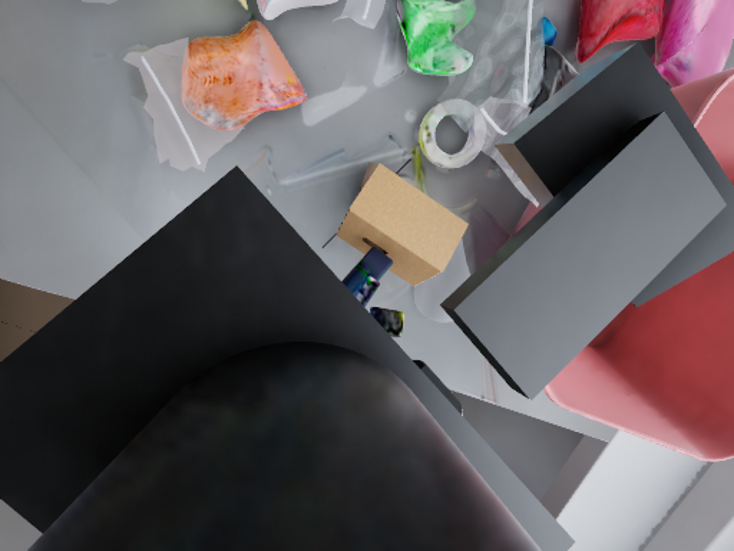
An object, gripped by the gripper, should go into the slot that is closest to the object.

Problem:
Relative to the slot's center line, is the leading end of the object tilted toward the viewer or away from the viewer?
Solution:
Away

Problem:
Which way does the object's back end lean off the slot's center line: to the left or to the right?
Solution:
Left

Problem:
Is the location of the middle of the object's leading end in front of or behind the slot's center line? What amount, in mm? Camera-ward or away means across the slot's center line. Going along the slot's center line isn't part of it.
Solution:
2.0 mm in front

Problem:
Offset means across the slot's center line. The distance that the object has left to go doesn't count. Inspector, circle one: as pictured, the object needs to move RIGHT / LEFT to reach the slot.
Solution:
Left
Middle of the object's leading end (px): (383, 255)
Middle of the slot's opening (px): (375, 246)
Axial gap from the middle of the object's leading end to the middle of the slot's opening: 2.5 mm
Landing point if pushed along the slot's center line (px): (385, 251)
